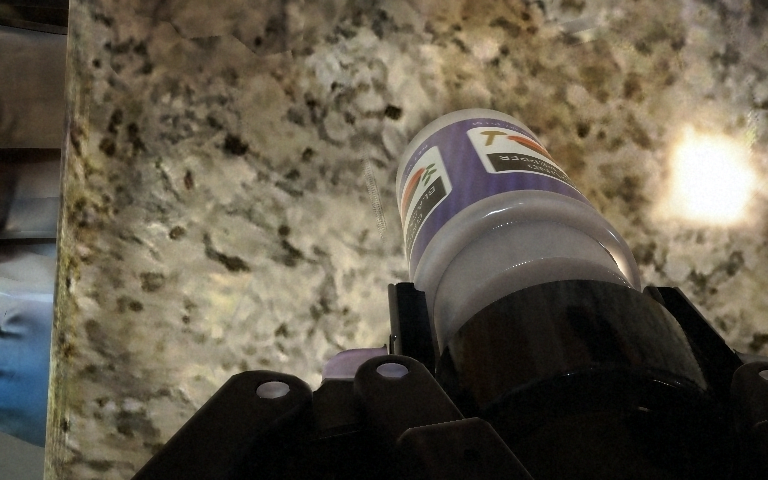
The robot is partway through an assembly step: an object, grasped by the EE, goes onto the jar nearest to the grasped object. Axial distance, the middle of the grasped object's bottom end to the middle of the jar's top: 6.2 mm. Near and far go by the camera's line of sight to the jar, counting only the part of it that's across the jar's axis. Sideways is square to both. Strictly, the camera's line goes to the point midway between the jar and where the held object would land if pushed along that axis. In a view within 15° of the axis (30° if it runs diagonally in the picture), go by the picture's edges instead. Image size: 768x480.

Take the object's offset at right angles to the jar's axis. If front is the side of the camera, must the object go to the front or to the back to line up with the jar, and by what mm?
To the front, 2.2 mm.

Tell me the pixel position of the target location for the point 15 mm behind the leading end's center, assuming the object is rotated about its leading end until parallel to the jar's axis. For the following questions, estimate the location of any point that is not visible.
(583, 432)

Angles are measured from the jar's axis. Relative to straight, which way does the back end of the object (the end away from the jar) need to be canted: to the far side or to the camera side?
Camera side

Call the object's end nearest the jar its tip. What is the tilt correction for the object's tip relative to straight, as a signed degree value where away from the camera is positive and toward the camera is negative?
+10°

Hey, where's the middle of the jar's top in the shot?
(548, 355)

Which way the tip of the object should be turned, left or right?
It should be turned to the left.

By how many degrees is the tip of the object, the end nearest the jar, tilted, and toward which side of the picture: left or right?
5° to the right

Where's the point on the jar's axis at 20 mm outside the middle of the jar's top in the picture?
(576, 417)

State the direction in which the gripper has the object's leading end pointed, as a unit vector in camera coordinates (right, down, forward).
[-0.01, -0.54, 0.84]

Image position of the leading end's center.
(561, 382)

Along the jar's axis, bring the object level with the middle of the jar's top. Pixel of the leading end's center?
(553, 364)

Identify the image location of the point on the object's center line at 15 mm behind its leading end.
(579, 447)
